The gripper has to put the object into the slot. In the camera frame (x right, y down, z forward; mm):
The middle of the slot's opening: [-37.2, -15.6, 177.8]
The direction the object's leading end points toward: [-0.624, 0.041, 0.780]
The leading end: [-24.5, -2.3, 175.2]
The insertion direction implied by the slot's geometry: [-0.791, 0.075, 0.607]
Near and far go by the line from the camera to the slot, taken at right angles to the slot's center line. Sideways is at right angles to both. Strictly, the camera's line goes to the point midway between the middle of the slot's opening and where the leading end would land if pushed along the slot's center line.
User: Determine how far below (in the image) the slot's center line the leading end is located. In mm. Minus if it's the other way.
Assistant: +15

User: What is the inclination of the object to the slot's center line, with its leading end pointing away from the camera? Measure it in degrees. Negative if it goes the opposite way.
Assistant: +14

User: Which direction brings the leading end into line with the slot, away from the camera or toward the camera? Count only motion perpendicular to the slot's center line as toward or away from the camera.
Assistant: toward
